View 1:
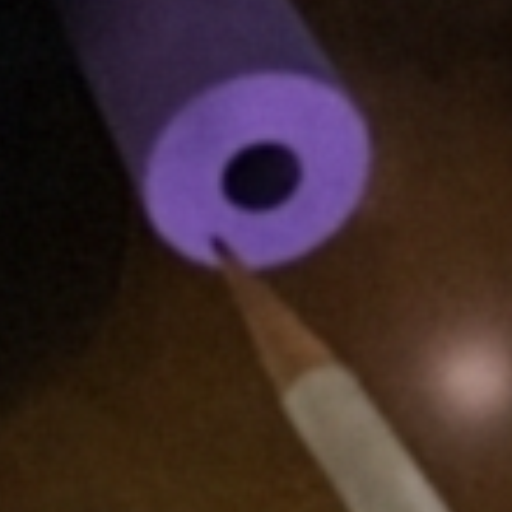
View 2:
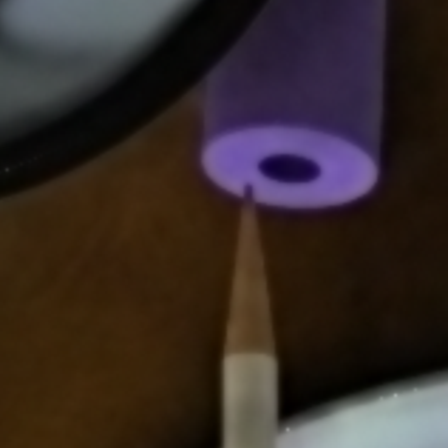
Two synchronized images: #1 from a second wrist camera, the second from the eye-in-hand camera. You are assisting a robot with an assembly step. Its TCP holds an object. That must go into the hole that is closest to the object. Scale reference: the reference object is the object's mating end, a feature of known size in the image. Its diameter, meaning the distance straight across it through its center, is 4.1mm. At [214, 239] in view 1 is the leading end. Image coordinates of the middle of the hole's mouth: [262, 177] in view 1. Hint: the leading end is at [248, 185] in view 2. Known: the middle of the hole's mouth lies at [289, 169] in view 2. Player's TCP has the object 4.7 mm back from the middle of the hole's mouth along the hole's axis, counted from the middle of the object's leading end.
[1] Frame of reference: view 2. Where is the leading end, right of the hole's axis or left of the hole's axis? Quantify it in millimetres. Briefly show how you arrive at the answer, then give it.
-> Leading end at [248, 185], hole at [289, 169]
Gap along the axis ≈ 4.7 mm
Pushed straight in, it lands at [251, 149]
Its miss has a component of 39.7 px left
Scale that way ≈ 8.74 px/mm
Offset = 39.7 / 8.74 = 4.5 mm
=> Left, 4.5 mm
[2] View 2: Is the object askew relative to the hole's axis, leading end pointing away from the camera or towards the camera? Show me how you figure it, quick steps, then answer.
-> Leading end at [248, 185]
20 mm back along its center line: [249, 353]
If it were straight, that would be at [235, 349]
The difference has a component of 3.6 px away from the camera
At about 3.26 px/mm, that's 3.6 / 3.26 = 1.1 mm
Its rear end leans asin(1.1 / 20) = 3° that way, so its leading end points towards the camera
=> Towards
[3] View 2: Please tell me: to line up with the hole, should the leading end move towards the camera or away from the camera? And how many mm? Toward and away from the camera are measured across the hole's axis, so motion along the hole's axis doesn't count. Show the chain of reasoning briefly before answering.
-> View 2: leading end at [248, 185], hole at [289, 169]
View 1: leading end at [214, 239], hole at [262, 177]
Let g be the gap along the axis, d the offset away from view 2's camera, and s the offset to the right in view 2
s ≈ -4.5 mm
In view 2 it looks 2.2 mm out along the axis: 0.89 g + 0.46 d + 0.01 s = 2.2
In view 1 it looks -6.1 mm across the axis (right is positive): 0.61 d + 0.79 s = -6.1
Solving: g = 4.7 mm, d = -4.2 mm
=> Away, 4.2 mm
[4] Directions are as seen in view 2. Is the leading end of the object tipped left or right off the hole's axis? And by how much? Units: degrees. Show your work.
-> Leading end at [248, 185]
20 mm back along its center line: [249, 353]
If it were straight, that would be at [235, 349]
The difference has a component of 14.8 px right
At about 9.18 px/mm, that's 14.8 / 9.18 = 1.6 mm
Its rear end leans asin(1.6 / 20) = 5° that way, so its leading end points left
=> Left, 5°
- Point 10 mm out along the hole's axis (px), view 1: [300, 249]
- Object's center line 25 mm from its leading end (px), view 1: [342, 429]
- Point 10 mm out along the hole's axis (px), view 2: [284, 246]
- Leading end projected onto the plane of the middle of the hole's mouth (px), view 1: [198, 205]
